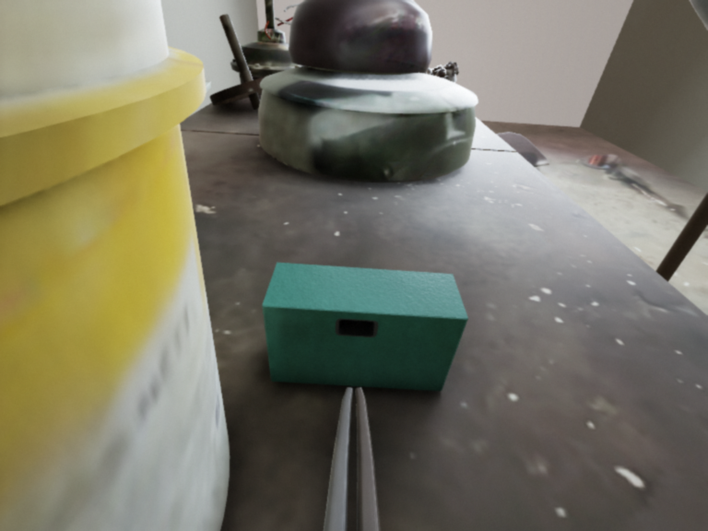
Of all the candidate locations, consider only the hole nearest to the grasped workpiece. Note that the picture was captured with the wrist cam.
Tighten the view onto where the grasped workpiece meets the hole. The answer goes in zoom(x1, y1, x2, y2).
zoom(220, 261, 490, 531)
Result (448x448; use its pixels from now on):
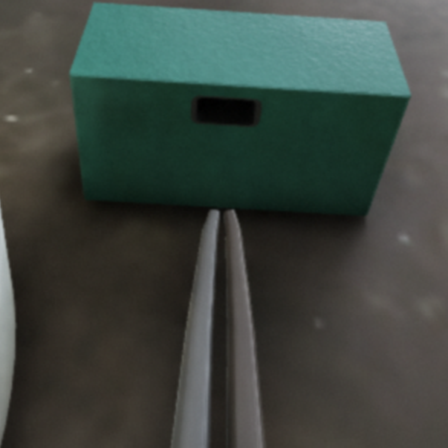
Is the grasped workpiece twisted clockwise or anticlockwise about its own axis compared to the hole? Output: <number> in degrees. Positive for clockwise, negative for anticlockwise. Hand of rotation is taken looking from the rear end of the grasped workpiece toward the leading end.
-3
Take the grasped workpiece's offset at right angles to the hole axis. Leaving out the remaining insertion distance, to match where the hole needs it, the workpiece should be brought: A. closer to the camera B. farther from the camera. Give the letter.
A
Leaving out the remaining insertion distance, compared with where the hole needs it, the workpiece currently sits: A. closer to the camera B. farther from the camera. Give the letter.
B
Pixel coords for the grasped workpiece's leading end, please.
(222, 212)
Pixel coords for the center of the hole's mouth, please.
(226, 111)
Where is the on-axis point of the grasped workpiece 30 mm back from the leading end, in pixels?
(220, 364)
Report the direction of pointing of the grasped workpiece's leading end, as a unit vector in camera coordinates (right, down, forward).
[0.01, -0.60, 0.80]
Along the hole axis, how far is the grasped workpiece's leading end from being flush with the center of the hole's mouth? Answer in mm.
25.2 mm
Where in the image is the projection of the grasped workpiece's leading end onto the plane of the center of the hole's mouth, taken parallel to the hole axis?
(223, 124)
